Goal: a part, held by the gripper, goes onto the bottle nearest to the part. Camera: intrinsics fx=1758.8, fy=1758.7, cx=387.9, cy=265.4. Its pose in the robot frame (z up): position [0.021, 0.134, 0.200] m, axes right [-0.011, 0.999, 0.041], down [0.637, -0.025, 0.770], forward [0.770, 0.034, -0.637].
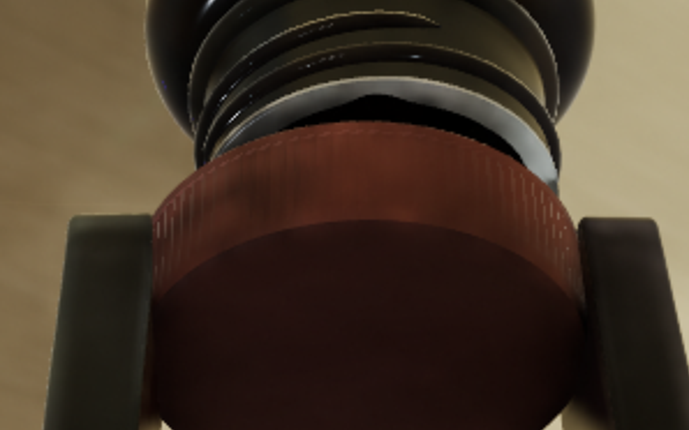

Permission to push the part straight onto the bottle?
Not yet. Shift the part 2 mm right and 2 mm to the far side. Then guide it straight on.

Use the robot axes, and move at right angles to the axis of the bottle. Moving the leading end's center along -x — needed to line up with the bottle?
No

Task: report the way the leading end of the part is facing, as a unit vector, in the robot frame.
[0.00, 0.01, -1.00]

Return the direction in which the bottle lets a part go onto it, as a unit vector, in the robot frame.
[0.00, 0.00, -1.00]

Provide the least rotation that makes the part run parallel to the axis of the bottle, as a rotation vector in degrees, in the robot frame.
[0, 0, 0]
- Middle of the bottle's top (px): [379, 210]
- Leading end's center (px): [359, 274]
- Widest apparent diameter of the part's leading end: 441 px
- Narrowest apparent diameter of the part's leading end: 283 px
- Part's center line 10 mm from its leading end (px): [362, 361]
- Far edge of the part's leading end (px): [366, 402]
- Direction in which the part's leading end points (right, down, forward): [-0.03, -0.77, 0.64]
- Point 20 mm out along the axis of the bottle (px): [388, 378]
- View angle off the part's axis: 50°
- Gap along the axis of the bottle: 9 mm
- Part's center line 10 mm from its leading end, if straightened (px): [363, 361]
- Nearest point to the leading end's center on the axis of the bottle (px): [383, 284]
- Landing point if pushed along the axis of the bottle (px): [357, 201]
